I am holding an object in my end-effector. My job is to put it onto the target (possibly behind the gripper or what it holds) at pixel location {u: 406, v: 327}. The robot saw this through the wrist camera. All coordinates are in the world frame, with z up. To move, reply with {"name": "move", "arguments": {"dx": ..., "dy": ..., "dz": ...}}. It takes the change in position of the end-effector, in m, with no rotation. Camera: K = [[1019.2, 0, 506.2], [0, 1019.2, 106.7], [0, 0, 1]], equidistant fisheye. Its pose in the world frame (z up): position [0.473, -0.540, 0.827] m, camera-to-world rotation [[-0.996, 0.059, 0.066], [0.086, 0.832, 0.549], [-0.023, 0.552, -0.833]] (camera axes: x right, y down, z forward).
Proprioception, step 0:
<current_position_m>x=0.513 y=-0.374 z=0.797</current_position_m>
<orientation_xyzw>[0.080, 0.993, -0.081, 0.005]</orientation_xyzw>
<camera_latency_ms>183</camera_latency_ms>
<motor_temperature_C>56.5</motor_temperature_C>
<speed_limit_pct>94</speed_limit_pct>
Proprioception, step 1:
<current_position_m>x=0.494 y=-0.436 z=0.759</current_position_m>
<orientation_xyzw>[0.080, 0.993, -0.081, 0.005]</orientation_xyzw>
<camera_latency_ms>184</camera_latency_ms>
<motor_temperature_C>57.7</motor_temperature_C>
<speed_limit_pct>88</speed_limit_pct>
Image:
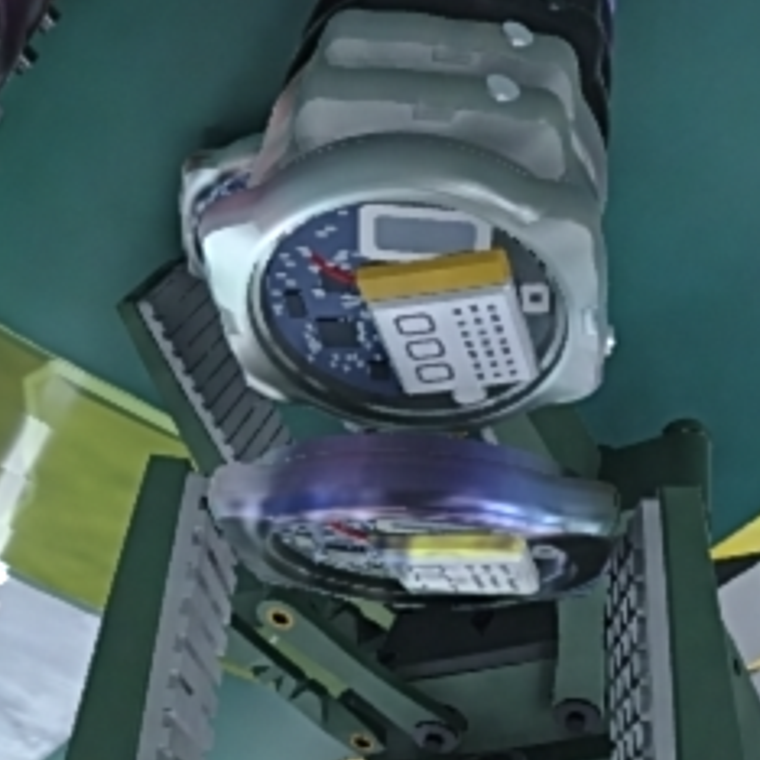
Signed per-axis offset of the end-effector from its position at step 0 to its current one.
x=-0.019 y=-0.062 z=-0.038
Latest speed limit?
88%
